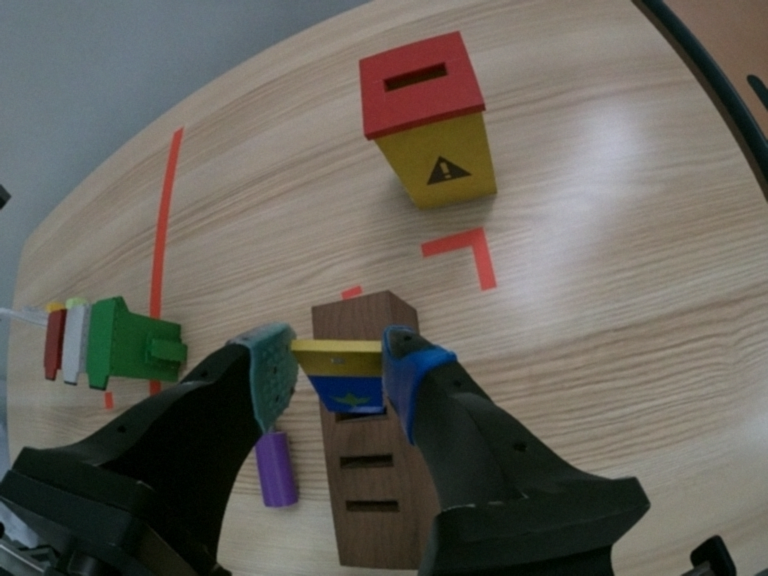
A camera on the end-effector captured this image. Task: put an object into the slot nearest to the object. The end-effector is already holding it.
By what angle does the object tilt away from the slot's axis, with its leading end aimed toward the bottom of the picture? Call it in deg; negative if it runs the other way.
14

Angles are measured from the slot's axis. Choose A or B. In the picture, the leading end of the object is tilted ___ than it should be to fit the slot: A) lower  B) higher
A
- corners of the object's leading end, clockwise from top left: [328, 405], [383, 406], [383, 413], [328, 411]
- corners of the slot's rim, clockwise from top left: [333, 410], [386, 405], [387, 418], [335, 423]
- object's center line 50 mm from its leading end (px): [344, 375]
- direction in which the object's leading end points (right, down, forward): [0.01, 0.53, 0.85]
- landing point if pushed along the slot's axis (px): [366, 407]

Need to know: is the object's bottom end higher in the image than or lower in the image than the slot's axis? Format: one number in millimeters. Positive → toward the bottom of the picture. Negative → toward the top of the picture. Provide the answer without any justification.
-3.0

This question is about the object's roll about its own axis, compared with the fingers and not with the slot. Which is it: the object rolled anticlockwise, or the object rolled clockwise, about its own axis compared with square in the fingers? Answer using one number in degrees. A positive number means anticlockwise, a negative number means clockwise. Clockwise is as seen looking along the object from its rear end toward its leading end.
-1

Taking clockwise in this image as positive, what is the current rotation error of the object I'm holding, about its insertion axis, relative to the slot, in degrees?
+4°

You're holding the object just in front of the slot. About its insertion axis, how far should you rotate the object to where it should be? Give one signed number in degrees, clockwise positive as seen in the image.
-4°
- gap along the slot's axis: 12.9 mm
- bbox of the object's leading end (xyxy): [328, 405, 383, 413]

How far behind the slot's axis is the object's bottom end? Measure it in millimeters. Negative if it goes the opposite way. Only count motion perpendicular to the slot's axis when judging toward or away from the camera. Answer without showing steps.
-4.3

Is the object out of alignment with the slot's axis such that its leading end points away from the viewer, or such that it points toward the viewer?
away

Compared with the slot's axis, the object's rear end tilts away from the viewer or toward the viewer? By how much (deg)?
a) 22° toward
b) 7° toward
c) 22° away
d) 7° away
a
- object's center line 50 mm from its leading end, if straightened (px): [296, 416]
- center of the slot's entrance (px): [359, 415]
